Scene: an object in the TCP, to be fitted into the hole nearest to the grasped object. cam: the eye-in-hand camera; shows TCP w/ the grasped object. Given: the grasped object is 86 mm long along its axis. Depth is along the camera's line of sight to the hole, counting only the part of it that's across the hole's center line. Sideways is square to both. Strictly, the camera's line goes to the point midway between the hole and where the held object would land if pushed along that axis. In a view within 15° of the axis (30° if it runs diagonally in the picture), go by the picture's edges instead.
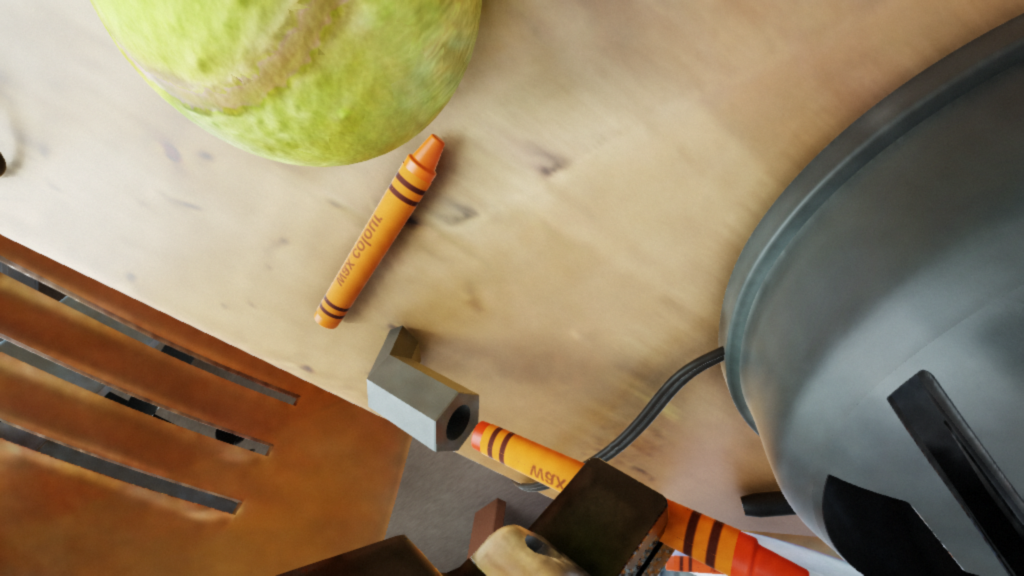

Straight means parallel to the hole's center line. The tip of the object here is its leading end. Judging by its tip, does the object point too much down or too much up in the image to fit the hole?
down
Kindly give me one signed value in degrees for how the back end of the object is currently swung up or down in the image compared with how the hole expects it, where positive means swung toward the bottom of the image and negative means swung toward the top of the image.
-5°
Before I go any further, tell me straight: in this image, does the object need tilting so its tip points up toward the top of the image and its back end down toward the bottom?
Yes
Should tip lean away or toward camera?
toward
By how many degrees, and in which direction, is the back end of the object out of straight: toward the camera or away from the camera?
8°, toward the camera
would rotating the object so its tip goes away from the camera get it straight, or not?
no
